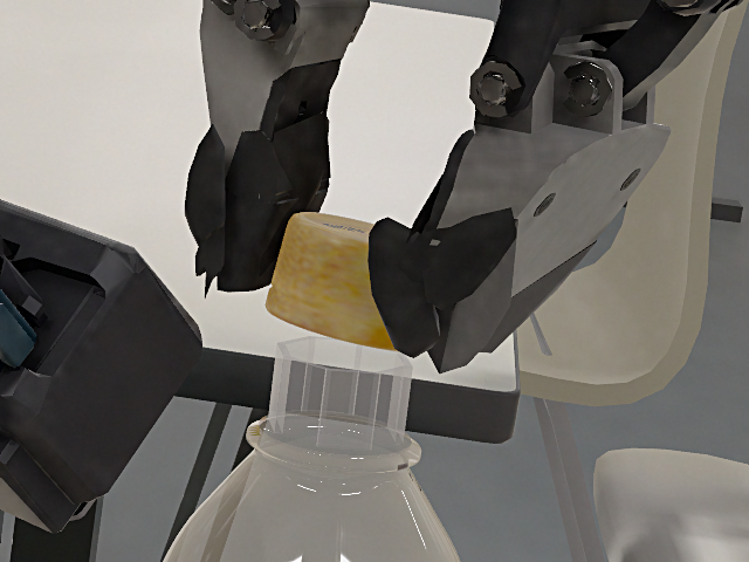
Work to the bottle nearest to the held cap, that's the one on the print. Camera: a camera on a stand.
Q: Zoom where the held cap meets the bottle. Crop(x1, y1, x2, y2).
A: crop(180, 200, 420, 440)
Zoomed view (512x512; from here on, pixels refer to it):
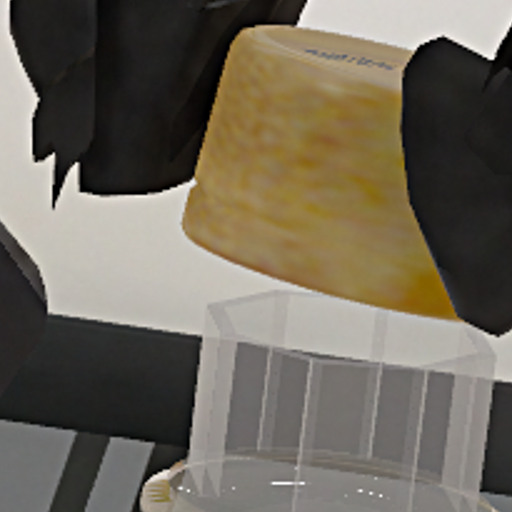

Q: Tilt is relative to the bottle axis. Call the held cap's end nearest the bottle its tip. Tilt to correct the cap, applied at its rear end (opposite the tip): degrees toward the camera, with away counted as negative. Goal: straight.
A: 6°

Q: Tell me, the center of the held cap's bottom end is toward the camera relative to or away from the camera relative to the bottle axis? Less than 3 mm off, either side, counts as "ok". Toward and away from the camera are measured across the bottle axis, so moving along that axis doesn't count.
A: away

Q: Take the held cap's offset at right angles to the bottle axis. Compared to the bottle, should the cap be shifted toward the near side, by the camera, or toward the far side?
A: Toward the near side, 5.1 mm.
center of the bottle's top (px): (349, 328)
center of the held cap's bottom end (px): (355, 273)
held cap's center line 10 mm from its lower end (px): (385, 154)
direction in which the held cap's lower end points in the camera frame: [-0.25, 0.96, 0.13]
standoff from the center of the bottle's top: 3.2 mm
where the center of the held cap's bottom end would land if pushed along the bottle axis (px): (350, 312)
